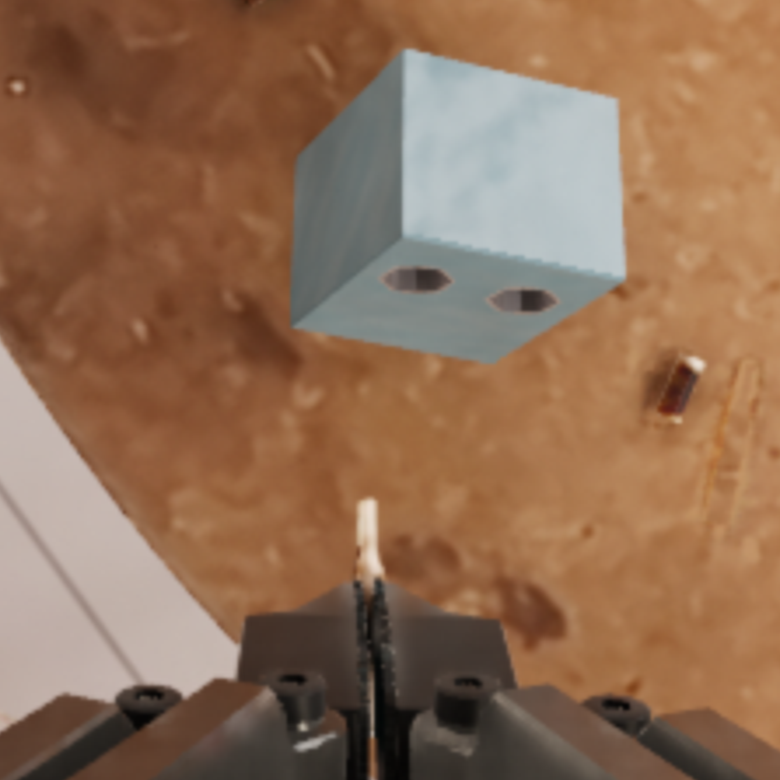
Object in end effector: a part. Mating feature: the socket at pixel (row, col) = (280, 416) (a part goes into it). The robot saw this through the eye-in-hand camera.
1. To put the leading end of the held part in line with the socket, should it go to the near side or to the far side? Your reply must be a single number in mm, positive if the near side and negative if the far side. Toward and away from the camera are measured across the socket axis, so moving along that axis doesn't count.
2.0

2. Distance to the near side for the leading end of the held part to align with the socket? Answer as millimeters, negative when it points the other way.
2.0

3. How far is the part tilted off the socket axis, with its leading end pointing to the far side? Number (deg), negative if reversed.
-2
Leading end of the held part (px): (368,501)
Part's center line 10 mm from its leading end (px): (367,579)
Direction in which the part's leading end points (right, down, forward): [0.03, -0.91, 0.42]
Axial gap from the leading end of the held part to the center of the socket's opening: 30.0 mm
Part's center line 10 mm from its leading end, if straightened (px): (366,579)
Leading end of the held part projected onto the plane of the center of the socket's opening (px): (371,285)
